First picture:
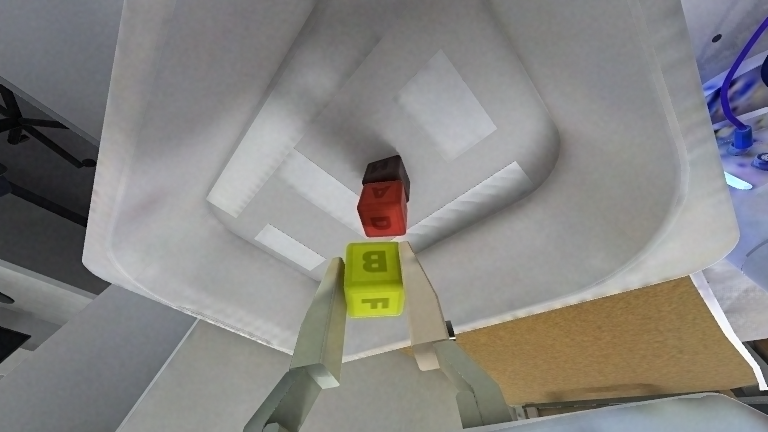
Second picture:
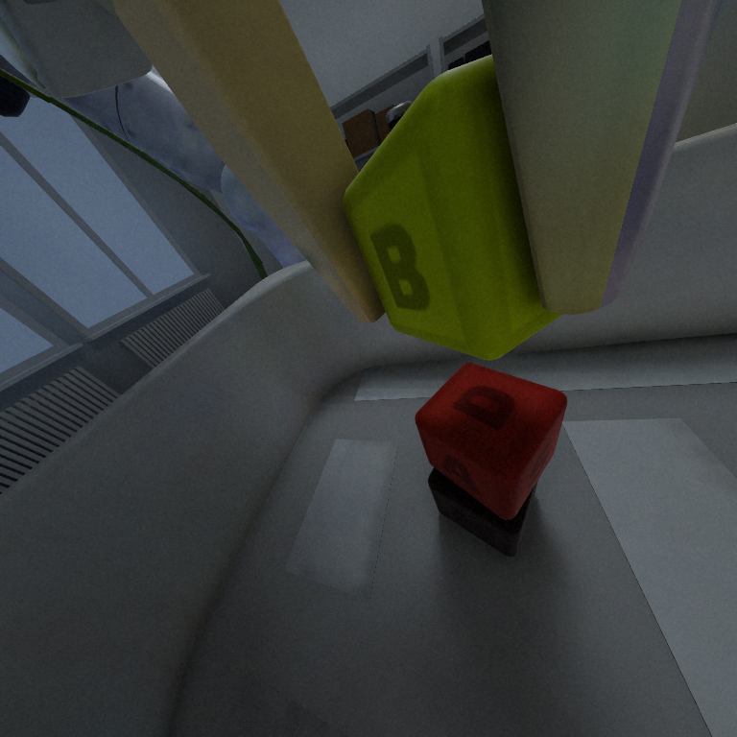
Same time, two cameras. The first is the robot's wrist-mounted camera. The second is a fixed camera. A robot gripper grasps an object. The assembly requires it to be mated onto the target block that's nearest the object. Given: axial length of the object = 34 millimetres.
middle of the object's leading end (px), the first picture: (373, 257)
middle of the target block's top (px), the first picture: (381, 223)
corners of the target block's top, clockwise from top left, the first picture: (356, 209), (399, 205), (405, 236), (366, 238)
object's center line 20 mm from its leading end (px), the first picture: (374, 282)
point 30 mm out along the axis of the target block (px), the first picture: (376, 253)
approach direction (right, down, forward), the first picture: [0.11, -0.66, 0.75]
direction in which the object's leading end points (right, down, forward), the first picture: [-0.07, -0.66, 0.75]
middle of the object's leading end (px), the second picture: (487, 311)
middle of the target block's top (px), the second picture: (484, 403)
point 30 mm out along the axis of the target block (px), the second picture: (480, 322)
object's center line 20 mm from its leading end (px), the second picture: (468, 215)
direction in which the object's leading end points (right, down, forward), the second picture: [0.40, 0.80, 0.44]
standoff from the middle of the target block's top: 33 mm
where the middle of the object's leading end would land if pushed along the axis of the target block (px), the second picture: (489, 405)
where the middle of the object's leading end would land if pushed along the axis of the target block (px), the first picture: (379, 223)
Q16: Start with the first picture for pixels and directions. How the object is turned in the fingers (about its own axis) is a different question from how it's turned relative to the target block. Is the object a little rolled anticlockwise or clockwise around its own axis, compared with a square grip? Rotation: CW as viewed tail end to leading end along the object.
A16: clockwise
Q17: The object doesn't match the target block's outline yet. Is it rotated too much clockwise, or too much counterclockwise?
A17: It's rotated too much clockwise.
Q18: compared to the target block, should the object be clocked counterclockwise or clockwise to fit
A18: counterclockwise
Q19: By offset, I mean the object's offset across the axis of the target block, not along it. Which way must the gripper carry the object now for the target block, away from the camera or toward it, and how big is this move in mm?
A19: Toward the camera, 1 mm.
